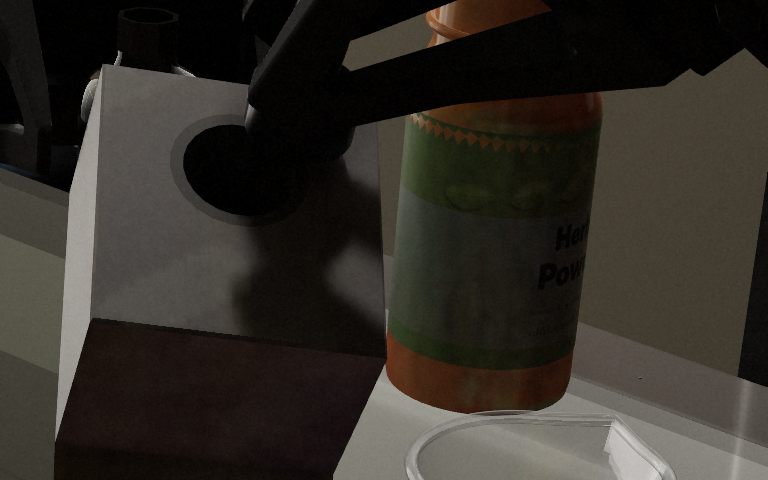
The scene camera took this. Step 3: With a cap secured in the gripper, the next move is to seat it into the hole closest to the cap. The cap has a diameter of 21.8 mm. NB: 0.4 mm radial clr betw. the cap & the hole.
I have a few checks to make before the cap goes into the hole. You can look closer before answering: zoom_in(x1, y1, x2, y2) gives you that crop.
zoom_in(90, 0, 490, 400)
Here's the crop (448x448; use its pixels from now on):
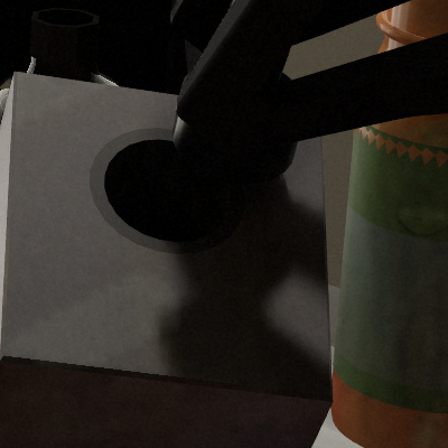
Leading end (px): [232, 146]
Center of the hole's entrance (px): [167, 189]
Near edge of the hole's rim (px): [150, 237]
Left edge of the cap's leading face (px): [173, 129]
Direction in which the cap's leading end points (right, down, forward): [-0.19, 0.71, 0.68]
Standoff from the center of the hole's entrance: 5 mm
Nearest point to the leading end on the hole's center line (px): [173, 173]
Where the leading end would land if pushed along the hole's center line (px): [226, 162]
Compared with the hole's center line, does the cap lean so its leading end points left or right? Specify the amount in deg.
Right, 6 degrees
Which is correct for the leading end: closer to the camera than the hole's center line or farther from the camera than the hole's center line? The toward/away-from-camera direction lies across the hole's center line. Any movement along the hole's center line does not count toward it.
Farther
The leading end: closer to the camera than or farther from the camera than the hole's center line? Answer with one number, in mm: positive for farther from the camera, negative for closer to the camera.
+11
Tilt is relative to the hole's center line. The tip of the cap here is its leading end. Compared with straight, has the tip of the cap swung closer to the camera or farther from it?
closer
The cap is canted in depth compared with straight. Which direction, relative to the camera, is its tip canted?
Toward the camera
